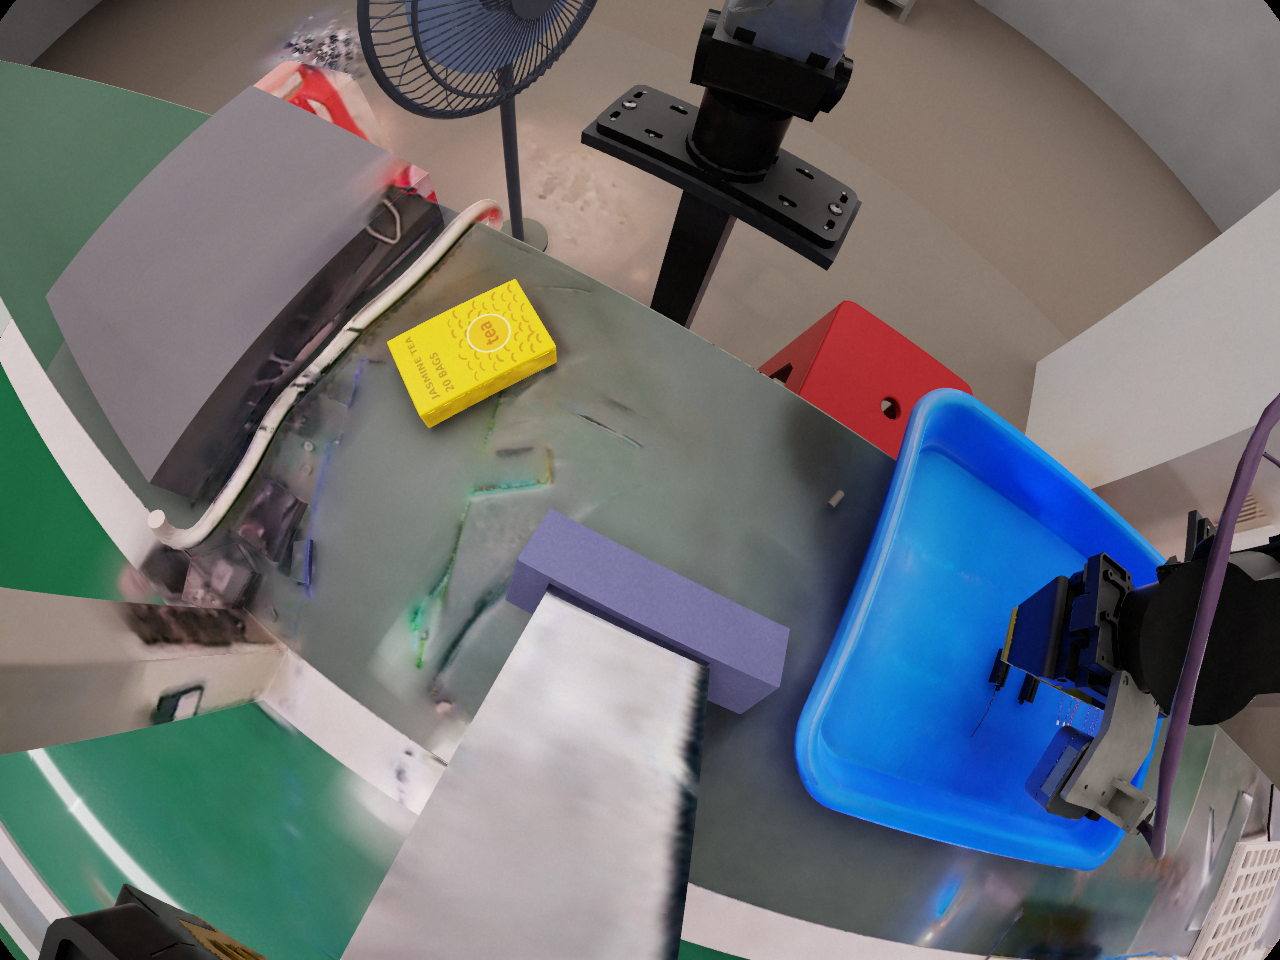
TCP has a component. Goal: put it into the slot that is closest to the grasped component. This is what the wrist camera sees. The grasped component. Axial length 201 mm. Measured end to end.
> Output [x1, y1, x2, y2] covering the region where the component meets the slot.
[340, 370, 930, 960]
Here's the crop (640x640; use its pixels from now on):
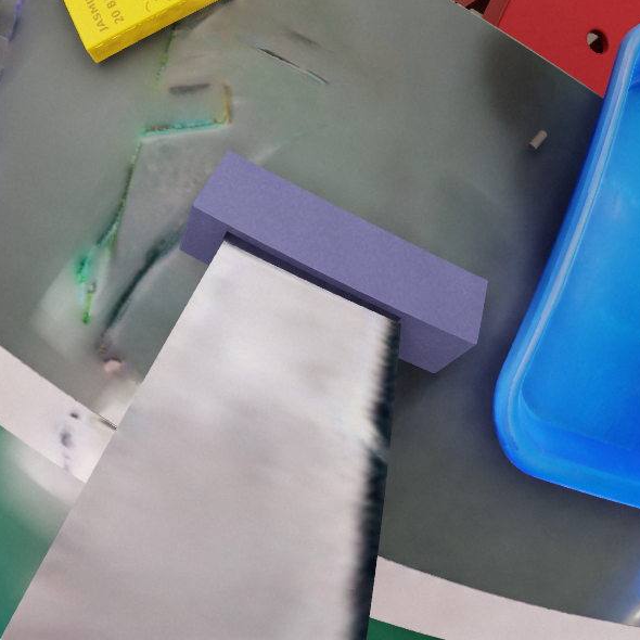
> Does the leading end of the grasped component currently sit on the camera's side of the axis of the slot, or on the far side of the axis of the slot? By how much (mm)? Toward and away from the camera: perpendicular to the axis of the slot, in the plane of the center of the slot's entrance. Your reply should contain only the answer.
0 mm
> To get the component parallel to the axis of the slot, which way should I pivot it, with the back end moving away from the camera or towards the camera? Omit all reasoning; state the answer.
Away
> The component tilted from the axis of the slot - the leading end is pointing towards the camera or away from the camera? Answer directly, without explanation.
Away
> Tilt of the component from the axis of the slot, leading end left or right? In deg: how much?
Left, 4°
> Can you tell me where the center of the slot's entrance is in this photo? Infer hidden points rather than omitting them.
[312, 279]
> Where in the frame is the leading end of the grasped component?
[311, 288]
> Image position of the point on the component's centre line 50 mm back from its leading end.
[284, 376]
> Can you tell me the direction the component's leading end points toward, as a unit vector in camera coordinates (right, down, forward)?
[0.16, -0.35, 0.92]
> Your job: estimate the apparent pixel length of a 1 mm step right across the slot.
2.5
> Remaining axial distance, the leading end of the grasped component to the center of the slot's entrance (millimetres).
4 mm
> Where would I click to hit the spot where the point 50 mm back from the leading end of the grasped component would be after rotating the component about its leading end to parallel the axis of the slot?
[265, 396]
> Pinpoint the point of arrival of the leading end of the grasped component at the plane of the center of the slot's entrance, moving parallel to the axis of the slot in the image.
[314, 280]
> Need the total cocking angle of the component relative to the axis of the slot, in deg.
20°
